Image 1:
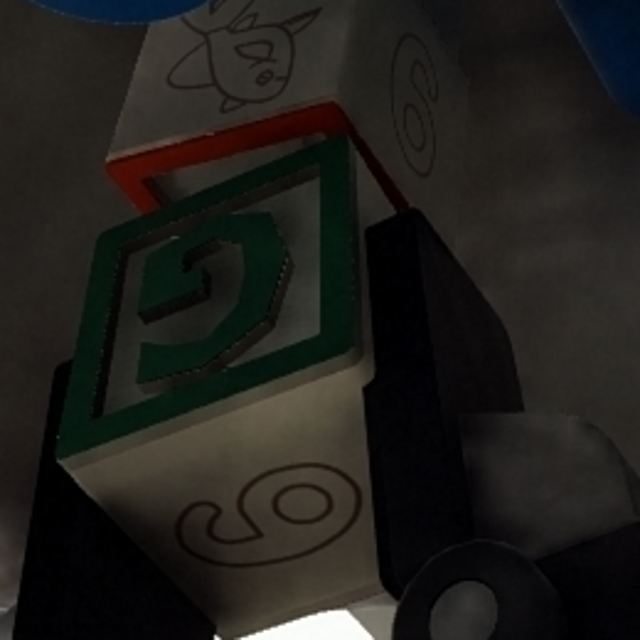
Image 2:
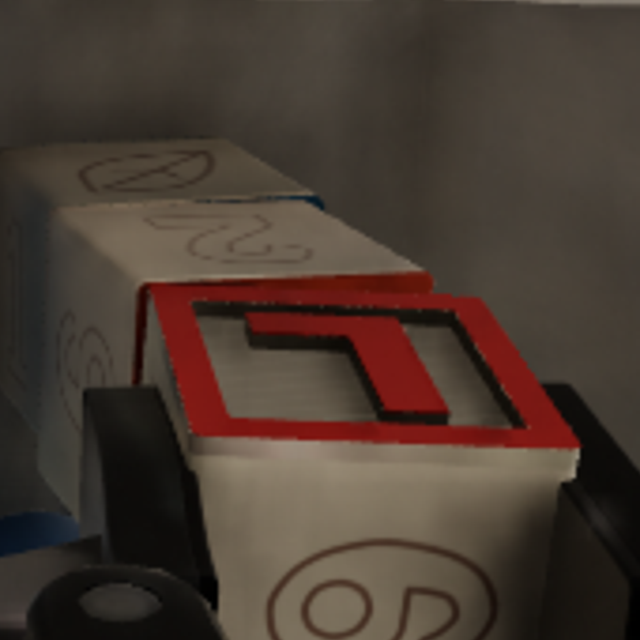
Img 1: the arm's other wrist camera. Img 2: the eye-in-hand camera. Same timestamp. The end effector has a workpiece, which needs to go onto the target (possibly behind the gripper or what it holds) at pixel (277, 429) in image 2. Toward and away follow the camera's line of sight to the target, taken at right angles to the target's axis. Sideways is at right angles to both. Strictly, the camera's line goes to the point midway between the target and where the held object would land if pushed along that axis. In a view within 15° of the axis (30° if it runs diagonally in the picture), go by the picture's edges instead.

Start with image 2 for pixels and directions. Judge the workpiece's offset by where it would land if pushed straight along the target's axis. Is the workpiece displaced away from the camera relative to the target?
No
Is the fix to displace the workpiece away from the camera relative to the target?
Yes
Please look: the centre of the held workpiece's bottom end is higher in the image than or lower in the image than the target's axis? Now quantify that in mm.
0 mm
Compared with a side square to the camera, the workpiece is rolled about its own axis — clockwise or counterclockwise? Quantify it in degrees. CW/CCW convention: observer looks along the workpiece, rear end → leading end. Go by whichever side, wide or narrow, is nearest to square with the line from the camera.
clockwise, 24°
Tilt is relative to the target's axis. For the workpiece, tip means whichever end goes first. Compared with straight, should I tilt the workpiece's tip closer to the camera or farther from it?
Closer to the camera.
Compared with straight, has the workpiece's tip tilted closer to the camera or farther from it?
Farther from the camera.
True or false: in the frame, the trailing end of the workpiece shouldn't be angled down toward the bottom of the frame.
True
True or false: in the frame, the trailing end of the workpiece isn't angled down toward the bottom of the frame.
False
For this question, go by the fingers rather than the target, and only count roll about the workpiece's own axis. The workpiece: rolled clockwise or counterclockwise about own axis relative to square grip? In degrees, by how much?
clockwise, 3°
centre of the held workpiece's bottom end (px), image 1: (287, 278)
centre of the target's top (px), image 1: (281, 222)
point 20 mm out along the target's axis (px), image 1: (250, 381)
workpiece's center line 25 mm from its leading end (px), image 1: (284, 466)
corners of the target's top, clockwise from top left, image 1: (97, 167), (335, 103), (458, 276), (235, 321)
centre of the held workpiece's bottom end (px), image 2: (295, 439)
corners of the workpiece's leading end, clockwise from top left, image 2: (148, 282), (480, 294), (431, 584), (121, 574)
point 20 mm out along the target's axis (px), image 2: (366, 511)
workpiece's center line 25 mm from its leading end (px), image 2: (347, 581)
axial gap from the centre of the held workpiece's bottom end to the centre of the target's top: 7 mm
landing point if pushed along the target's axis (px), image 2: (268, 414)
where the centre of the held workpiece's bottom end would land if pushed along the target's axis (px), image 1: (296, 229)
